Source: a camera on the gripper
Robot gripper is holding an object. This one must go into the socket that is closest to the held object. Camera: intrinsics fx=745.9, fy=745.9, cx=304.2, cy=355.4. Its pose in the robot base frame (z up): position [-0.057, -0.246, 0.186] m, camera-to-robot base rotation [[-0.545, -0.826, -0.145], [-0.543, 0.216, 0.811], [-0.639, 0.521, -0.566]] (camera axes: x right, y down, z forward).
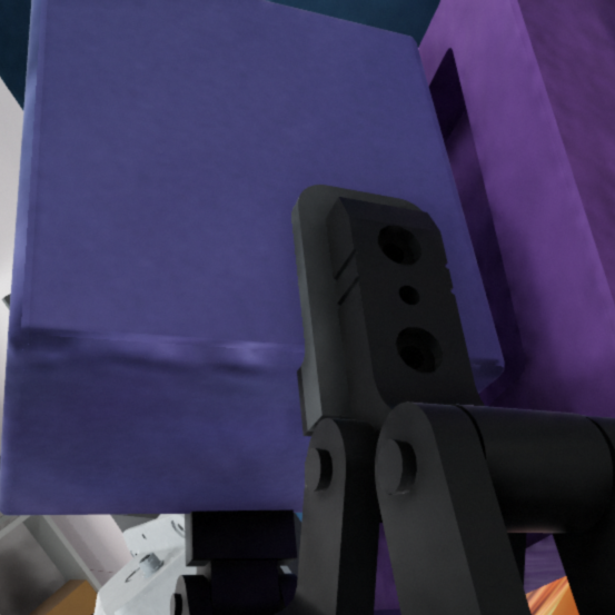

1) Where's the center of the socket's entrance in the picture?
(405, 297)
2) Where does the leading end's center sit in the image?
(374, 293)
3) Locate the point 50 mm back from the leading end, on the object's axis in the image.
(131, 267)
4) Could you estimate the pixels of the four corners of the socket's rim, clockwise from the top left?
(450, 43), (528, 368), (365, 519), (339, 260)
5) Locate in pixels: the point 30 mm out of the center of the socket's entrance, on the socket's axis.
(270, 282)
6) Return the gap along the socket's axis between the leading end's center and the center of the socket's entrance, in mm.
9 mm
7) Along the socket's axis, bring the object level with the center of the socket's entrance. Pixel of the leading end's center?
(413, 297)
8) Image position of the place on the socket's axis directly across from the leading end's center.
(367, 293)
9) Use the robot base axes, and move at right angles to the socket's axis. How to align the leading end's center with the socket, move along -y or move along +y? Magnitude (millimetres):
+y, 4 mm
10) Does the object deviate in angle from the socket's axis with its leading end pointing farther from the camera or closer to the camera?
Farther
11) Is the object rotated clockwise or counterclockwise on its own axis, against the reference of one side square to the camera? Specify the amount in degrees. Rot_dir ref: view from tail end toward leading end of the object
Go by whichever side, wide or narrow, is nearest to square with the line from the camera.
Counterclockwise, 35°
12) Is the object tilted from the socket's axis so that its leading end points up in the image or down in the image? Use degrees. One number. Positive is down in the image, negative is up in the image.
-1
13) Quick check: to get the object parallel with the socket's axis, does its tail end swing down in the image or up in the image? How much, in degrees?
Up, 1°
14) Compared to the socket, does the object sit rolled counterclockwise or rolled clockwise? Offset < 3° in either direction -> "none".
none
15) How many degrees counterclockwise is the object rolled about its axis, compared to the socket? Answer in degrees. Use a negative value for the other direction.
-1
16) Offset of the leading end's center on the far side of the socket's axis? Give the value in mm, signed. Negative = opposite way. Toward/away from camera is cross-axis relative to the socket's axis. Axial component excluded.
-4
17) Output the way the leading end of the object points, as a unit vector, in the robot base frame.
[-0.61, -0.19, -0.77]
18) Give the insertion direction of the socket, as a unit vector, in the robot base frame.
[-0.63, -0.29, -0.72]
